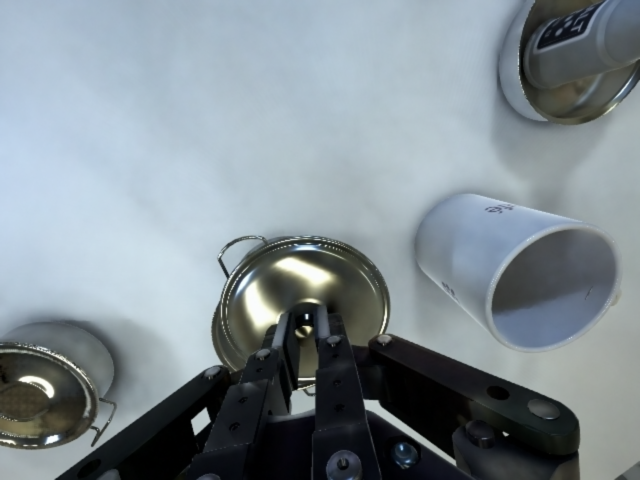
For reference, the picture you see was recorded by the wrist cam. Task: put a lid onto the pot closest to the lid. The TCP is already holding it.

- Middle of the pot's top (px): (288, 332)
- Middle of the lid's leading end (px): (306, 315)
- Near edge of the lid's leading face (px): (302, 235)
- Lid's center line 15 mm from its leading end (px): (306, 332)
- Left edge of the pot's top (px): (211, 340)
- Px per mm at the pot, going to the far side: 1.3
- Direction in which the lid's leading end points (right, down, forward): [-0.06, -0.34, 0.94]
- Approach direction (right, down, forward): [-0.11, -0.31, 0.94]
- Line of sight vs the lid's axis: 35°
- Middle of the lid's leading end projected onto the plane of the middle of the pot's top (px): (304, 303)

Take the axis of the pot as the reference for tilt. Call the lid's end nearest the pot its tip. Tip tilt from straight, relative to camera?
2° toward the camera.

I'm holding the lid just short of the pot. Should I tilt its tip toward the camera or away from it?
Away from the camera.

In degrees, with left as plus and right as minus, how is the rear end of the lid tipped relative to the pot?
+3°

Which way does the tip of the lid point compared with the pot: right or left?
Right

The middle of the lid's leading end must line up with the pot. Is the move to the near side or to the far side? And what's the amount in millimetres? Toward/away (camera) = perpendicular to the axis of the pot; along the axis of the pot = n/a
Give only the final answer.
Far side, 20.6 mm

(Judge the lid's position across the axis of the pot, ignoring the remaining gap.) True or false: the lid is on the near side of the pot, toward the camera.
True

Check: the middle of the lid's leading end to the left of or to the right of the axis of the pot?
Right

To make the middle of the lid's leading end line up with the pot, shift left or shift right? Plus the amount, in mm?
Left, 11.2 mm
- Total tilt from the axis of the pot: 3°
